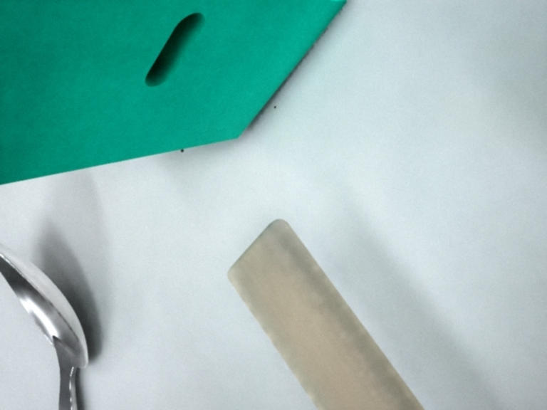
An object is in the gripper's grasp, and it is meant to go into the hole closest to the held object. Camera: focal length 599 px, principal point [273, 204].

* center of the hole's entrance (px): [174, 51]
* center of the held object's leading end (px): [252, 245]
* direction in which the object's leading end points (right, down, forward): [-0.57, -0.77, 0.29]
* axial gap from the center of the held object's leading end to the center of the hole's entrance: 29.3 mm
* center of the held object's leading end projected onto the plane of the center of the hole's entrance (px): [144, 92]
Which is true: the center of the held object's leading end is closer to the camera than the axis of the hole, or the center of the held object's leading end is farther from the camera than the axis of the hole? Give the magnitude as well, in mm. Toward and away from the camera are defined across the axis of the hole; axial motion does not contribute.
4.6 mm farther
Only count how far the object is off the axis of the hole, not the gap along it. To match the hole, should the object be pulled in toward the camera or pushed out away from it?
Pulled in
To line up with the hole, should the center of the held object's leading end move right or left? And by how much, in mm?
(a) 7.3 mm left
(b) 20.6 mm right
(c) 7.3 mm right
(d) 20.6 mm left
c
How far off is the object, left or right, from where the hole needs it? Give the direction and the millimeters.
7.3 mm left
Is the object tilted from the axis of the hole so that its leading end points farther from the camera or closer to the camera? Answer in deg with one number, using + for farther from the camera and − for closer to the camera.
4
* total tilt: 4°
